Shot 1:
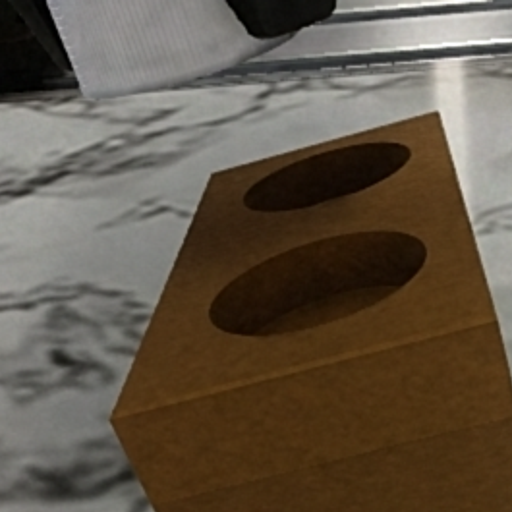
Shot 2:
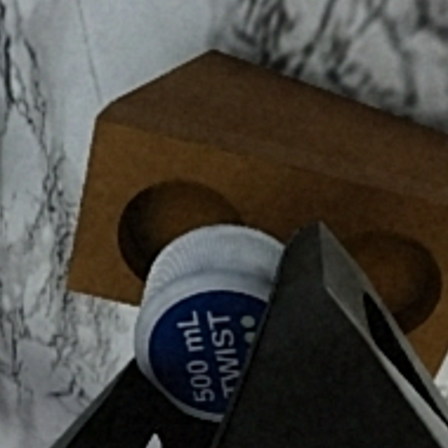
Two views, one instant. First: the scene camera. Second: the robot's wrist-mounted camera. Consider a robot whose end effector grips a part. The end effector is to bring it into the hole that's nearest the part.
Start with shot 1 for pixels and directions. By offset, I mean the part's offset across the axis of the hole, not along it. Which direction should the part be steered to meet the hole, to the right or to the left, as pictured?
It should be steered to the right.
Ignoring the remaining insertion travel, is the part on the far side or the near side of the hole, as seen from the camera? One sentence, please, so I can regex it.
It is on the far side.
